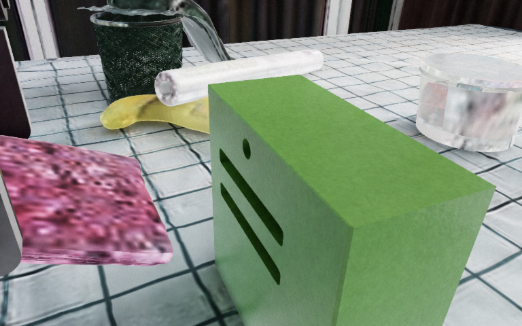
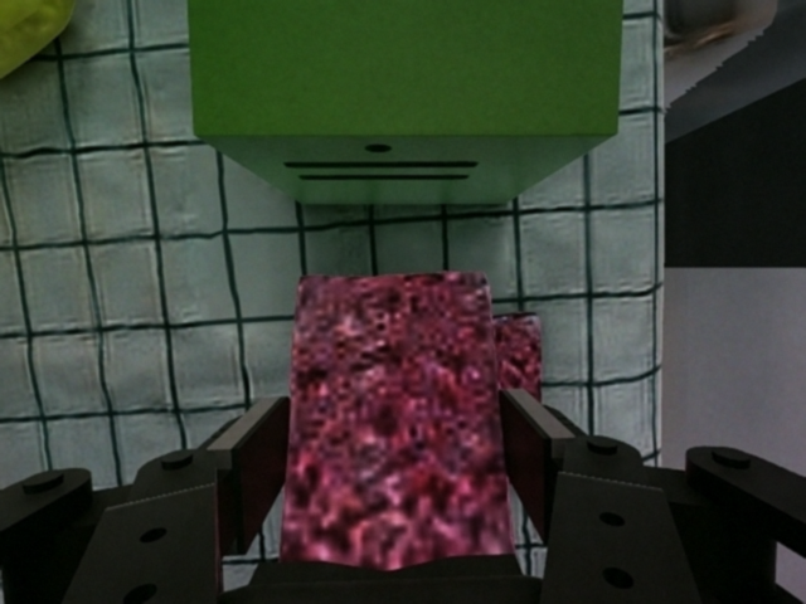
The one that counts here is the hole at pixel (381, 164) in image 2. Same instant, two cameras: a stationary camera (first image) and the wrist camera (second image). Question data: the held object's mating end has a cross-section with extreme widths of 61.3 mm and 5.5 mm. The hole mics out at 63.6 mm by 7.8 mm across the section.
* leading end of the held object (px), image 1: (153, 202)
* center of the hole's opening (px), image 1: (246, 190)
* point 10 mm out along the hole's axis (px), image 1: (221, 195)
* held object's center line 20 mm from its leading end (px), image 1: (90, 195)
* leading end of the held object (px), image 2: (391, 273)
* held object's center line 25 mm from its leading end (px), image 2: (392, 350)
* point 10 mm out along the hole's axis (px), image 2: (381, 195)
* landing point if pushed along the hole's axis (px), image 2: (391, 160)
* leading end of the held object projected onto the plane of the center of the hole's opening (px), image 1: (249, 181)
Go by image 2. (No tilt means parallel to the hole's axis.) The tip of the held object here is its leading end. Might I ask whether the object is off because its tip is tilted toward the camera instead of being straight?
No
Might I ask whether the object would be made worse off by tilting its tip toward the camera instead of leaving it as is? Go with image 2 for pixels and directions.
No
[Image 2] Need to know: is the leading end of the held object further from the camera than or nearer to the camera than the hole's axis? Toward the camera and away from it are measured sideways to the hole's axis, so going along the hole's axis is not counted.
nearer
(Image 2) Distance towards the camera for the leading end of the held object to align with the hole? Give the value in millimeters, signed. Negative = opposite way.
-6
